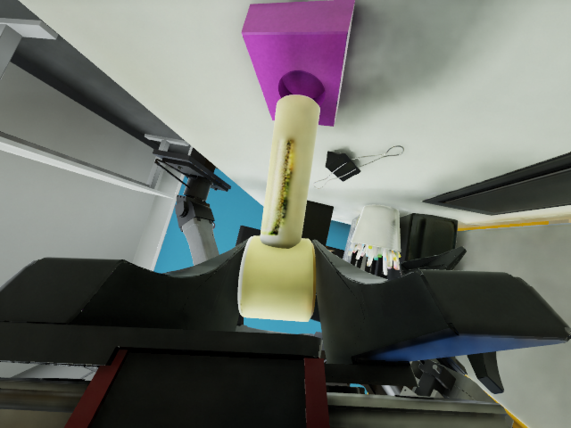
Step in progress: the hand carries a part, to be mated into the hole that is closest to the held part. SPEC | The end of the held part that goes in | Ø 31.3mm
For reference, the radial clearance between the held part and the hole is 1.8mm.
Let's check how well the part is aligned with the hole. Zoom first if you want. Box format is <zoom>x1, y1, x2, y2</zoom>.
<zoom>130, 20, 380, 270</zoom>
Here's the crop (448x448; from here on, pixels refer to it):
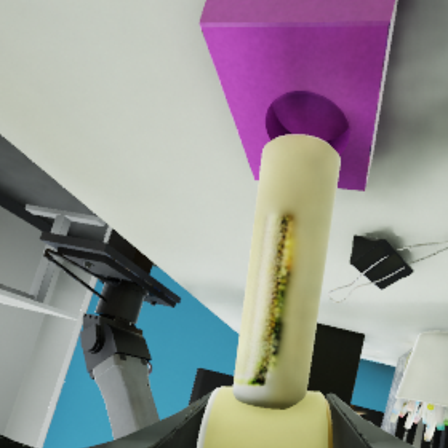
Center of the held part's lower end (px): [300, 152]
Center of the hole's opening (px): [306, 132]
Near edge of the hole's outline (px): [316, 93]
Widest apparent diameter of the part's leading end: 73 px
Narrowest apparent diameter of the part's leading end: 39 px
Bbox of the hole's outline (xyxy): [265, 91, 349, 163]
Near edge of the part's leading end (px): [307, 131]
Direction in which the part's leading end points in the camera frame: [0.09, -0.99, -0.10]
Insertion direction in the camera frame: [0.23, -0.96, 0.13]
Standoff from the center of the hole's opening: 11.9 mm
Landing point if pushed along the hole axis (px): [306, 126]
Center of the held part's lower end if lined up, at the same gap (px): [300, 157]
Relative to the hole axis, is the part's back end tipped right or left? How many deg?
9 degrees right
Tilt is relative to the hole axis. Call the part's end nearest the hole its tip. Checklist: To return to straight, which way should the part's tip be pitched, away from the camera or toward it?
The tip should be pitched 13° away from the camera.
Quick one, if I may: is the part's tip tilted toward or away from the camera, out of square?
Toward
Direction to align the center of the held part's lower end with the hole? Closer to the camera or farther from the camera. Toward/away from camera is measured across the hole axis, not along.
Farther
